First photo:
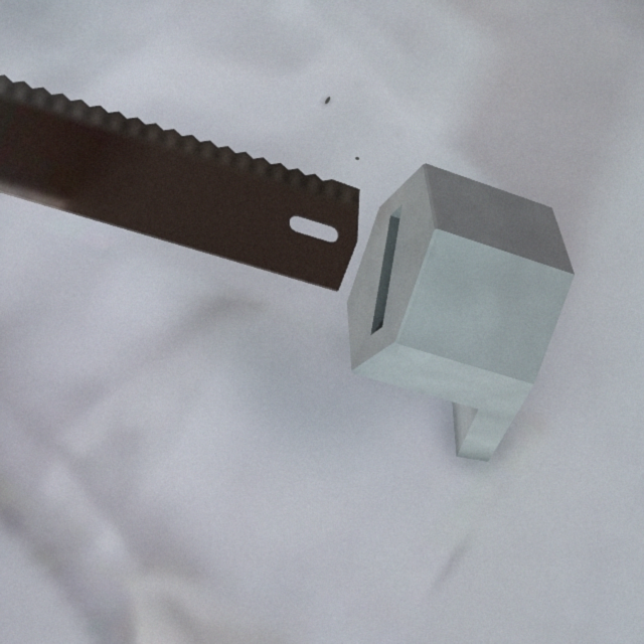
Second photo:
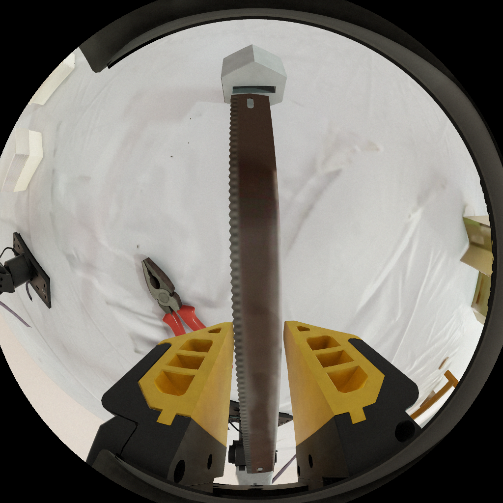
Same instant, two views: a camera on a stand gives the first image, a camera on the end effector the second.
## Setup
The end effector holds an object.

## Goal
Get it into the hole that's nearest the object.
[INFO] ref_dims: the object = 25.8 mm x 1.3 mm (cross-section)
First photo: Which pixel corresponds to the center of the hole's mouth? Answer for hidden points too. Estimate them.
(386, 269)
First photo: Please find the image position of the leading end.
(356, 242)
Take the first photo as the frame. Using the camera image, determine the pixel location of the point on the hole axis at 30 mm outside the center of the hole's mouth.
(266, 230)
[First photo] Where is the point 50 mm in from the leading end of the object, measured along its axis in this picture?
(145, 177)
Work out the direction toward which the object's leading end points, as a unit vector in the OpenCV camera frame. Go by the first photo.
[0.94, 0.27, 0.22]
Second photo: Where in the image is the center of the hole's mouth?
(254, 89)
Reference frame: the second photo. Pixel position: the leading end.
(249, 94)
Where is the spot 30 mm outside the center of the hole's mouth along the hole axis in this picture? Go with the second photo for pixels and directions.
(256, 114)
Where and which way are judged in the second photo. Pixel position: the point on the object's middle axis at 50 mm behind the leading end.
(252, 148)
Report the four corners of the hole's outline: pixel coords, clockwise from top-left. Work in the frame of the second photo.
(231, 86), (276, 86), (275, 93), (232, 93)
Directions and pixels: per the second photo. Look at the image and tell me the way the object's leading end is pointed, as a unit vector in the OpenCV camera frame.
[-0.03, -1.00, 0.03]
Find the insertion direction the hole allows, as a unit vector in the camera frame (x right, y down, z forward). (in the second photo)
[-0.04, -1.00, 0.08]
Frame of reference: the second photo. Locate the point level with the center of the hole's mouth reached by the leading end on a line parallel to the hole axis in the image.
(249, 87)
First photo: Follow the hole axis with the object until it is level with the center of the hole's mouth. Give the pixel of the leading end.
(392, 253)
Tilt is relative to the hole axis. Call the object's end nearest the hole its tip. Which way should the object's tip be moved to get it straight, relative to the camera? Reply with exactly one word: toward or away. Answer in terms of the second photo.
away
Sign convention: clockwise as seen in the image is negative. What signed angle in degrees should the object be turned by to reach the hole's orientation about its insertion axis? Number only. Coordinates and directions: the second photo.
4
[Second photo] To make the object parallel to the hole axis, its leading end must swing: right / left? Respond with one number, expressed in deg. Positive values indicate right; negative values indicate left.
-1
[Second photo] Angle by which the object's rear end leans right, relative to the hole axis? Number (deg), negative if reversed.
-1
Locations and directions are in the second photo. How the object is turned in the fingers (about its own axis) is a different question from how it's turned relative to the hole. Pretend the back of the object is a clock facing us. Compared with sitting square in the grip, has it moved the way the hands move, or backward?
It has moved the way the hands move, 5°.
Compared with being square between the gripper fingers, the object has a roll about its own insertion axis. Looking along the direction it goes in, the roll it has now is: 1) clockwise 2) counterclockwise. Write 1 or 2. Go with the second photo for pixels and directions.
1
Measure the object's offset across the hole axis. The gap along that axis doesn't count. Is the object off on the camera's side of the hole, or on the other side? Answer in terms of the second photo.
the camera's side
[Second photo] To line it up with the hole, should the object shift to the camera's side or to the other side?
the other side
